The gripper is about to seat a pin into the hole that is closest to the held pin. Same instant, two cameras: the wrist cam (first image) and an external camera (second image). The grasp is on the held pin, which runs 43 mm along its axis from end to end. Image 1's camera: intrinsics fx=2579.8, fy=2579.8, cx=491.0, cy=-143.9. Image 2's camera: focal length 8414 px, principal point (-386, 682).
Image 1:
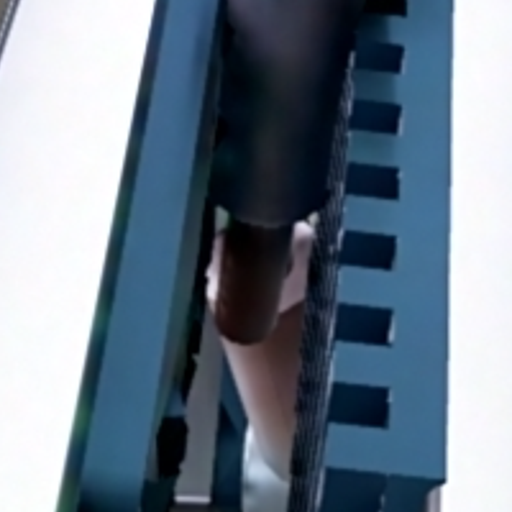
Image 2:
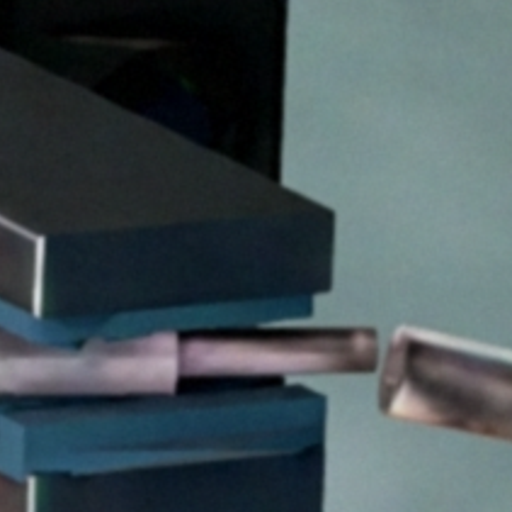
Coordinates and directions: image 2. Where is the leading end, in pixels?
(378, 350)

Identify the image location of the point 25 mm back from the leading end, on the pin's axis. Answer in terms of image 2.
(26, 353)

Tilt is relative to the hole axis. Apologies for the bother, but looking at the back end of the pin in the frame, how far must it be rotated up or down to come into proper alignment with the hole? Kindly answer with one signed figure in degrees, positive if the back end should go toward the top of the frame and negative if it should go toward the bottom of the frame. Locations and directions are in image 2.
+11°

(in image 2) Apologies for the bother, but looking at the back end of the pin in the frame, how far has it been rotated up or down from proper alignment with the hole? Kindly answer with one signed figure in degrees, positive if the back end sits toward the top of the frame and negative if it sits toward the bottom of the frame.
-11°

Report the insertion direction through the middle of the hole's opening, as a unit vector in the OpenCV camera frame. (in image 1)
[0.04, 0.64, 0.76]

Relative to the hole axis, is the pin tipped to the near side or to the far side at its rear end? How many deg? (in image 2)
Far side, 3°

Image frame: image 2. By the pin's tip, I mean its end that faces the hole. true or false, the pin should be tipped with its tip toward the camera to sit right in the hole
false

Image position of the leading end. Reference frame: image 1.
(244, 320)

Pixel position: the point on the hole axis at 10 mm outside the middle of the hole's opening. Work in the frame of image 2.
(257, 344)

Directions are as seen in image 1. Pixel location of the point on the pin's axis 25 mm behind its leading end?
(289, 42)

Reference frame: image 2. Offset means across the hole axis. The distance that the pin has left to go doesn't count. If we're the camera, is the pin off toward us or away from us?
away from us

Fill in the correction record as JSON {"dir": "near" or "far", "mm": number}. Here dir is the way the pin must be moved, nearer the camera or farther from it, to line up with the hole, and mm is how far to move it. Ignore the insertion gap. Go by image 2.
{"dir": "near", "mm": 3.5}

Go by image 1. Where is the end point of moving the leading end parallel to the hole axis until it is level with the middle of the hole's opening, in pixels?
(246, 326)

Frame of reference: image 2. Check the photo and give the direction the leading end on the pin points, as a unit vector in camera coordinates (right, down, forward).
[1.00, -0.01, 0.08]

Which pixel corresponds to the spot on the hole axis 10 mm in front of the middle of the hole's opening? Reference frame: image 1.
(239, 157)

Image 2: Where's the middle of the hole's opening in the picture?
(395, 370)

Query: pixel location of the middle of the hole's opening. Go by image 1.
(261, 264)

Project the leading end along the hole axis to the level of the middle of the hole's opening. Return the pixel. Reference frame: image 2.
(387, 351)
